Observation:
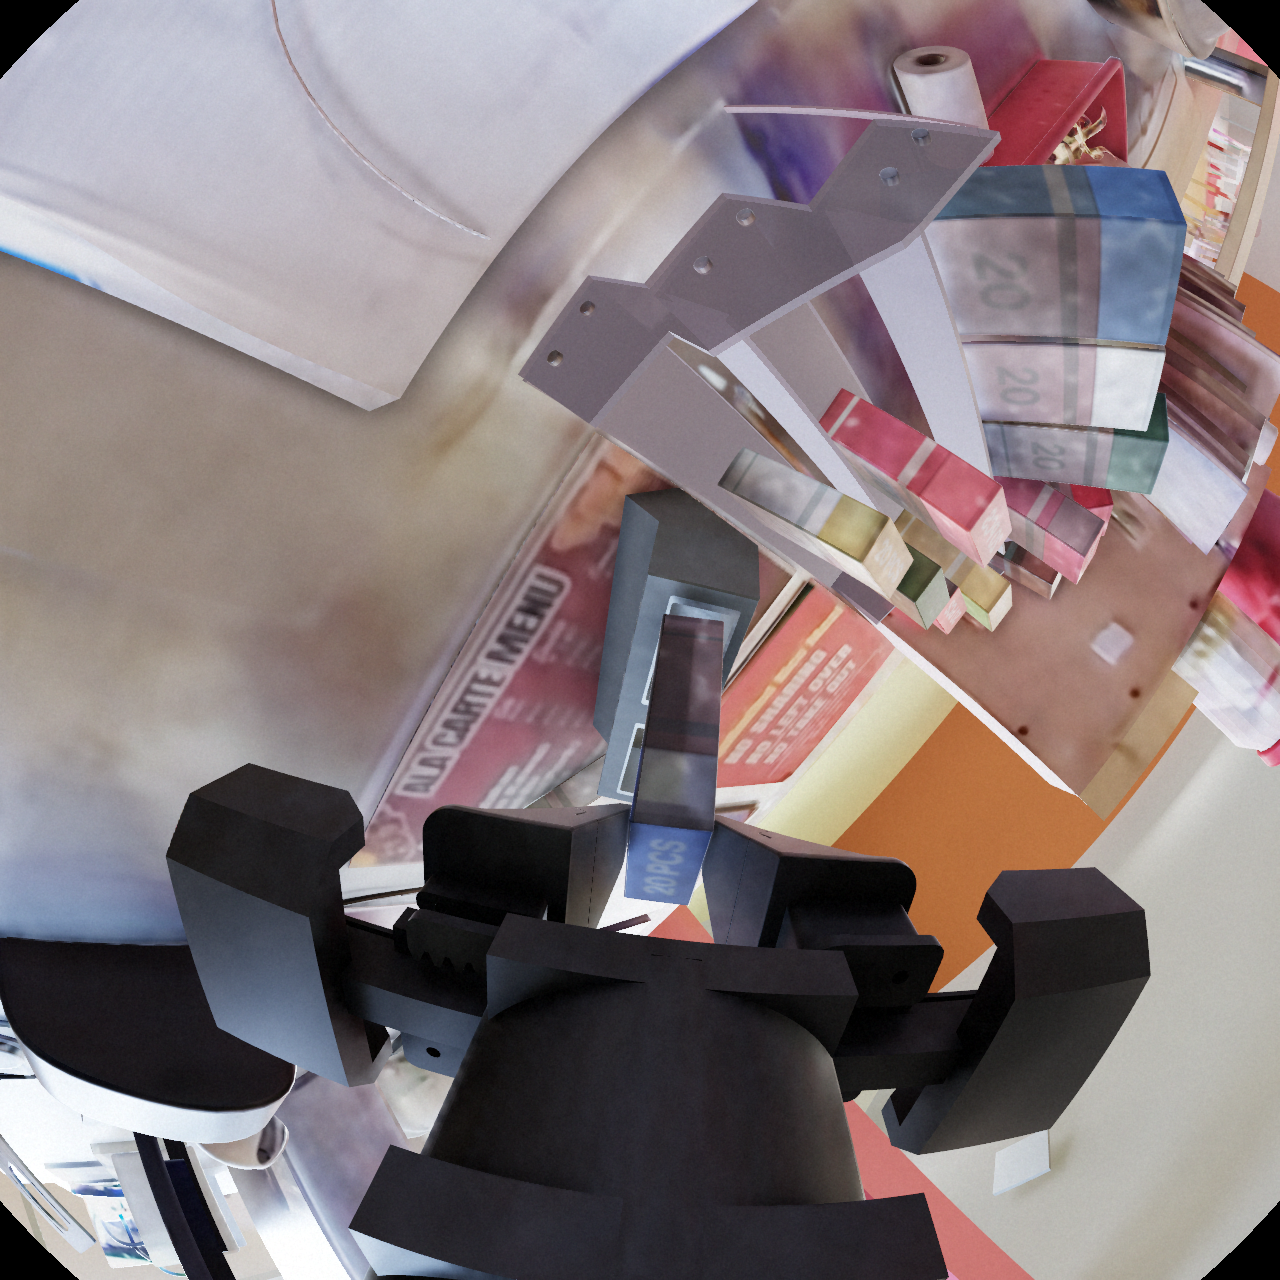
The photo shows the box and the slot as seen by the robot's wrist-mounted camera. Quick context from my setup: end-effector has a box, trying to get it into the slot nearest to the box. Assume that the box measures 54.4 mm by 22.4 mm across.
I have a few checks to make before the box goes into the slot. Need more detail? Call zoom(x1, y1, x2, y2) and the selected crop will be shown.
zoom(490, 440, 950, 900)
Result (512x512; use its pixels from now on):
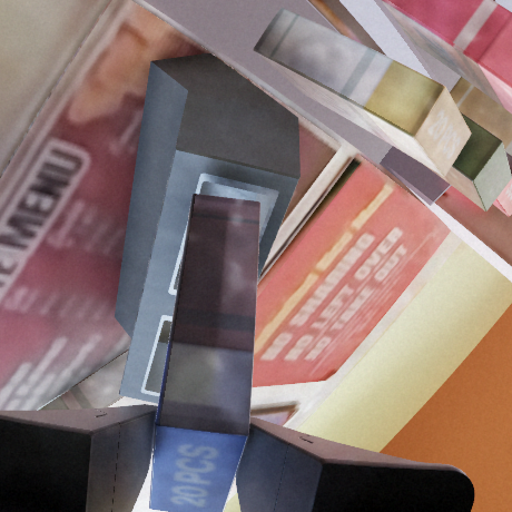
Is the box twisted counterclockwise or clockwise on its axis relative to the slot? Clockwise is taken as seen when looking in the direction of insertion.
Counterclockwise
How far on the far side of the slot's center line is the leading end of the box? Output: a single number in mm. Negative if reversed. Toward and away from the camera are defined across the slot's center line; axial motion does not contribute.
-3
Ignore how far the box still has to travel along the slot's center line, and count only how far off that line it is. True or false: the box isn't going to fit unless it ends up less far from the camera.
False
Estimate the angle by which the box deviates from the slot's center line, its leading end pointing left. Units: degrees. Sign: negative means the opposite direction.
1
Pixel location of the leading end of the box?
(217, 255)
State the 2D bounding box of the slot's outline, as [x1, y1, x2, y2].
[172, 180, 273, 302]
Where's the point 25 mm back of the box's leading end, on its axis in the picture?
(212, 310)
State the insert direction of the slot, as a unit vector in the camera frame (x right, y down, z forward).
[0.14, -0.66, 0.73]
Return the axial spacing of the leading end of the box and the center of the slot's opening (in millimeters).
8
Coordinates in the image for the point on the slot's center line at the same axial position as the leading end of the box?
(217, 262)
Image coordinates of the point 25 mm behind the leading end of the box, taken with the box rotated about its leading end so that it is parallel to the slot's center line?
(211, 310)
